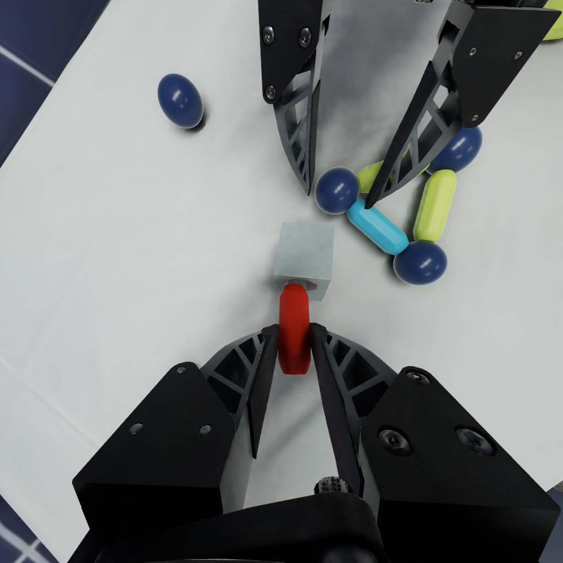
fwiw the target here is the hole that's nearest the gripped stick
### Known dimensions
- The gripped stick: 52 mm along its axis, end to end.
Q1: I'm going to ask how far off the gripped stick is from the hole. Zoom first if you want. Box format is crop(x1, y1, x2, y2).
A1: crop(190, 240, 350, 400)
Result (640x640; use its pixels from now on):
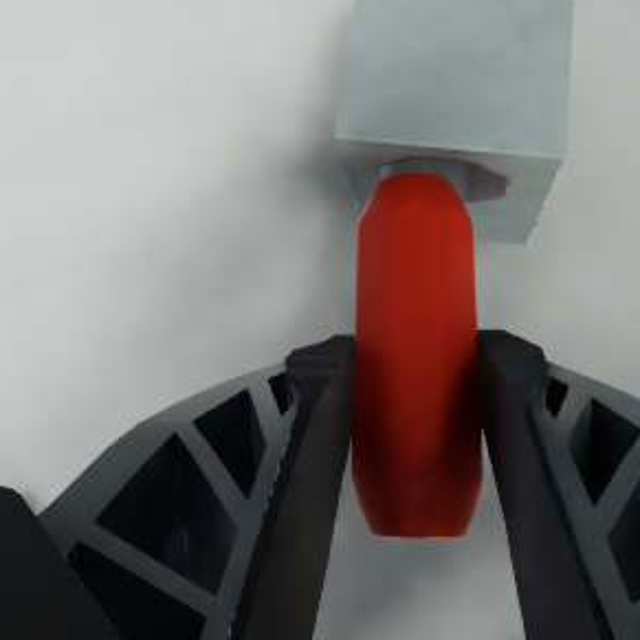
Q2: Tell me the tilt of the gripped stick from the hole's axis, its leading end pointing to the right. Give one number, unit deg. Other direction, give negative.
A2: -7
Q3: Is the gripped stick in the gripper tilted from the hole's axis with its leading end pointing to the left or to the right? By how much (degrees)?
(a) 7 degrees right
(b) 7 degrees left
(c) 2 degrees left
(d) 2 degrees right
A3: b
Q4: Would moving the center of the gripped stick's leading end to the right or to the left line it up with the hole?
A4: Right
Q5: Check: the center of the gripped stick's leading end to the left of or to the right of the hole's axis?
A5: Left
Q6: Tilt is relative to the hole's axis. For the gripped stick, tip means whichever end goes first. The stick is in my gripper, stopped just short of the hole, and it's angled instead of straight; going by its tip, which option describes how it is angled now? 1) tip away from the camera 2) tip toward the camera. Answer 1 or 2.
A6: 1
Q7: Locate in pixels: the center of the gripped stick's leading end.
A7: [414, 188]
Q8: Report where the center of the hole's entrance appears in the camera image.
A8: [443, 181]
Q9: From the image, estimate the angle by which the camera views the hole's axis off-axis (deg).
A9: 72 degrees
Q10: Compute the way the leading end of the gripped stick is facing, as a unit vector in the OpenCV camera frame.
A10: [0.02, -0.90, 0.43]
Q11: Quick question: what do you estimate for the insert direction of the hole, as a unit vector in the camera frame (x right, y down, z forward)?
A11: [0.13, -0.94, 0.33]
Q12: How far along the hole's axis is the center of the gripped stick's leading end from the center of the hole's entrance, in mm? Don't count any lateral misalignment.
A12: 2 mm
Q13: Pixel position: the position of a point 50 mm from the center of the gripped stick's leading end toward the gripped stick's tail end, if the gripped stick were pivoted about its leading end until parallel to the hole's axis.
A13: [376, 517]
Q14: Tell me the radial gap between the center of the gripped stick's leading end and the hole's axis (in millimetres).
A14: 4 mm
